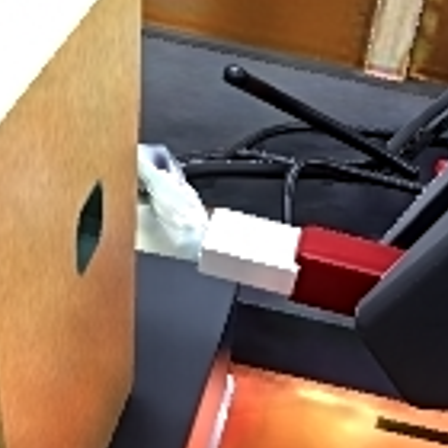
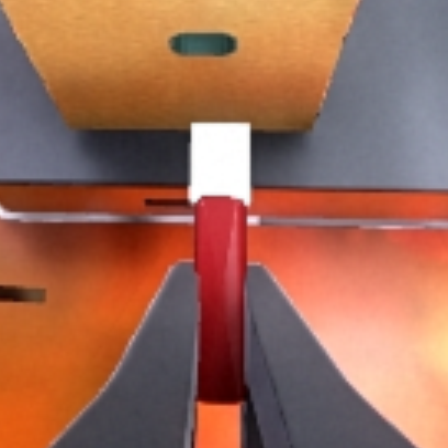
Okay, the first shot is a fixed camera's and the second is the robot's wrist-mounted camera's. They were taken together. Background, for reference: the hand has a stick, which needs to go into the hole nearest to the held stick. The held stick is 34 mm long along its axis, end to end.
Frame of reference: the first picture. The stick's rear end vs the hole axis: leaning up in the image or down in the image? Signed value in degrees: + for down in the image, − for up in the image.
3

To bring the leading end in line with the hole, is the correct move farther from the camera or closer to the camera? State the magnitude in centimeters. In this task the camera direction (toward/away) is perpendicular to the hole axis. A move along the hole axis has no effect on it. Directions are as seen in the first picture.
0.2 cm closer

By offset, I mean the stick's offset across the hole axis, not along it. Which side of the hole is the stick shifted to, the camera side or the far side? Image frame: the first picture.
The far side, 2 mm.

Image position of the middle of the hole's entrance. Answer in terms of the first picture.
[90, 227]

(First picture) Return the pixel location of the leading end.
[206, 238]

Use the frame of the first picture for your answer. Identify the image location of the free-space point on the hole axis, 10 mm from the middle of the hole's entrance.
[182, 246]

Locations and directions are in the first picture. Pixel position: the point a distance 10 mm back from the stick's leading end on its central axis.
[295, 262]

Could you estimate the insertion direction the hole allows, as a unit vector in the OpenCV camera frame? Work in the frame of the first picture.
[-0.98, -0.20, -0.01]

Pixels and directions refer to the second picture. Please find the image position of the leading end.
[220, 127]

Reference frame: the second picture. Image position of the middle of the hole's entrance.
[203, 44]

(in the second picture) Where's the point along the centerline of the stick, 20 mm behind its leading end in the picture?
[219, 281]

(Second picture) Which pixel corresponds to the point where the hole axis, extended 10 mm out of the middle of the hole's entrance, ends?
[202, 112]

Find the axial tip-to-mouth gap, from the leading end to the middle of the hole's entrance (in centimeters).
1.2

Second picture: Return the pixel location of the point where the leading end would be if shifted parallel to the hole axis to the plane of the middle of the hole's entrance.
[220, 45]

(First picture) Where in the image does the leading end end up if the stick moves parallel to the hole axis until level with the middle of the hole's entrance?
[96, 216]
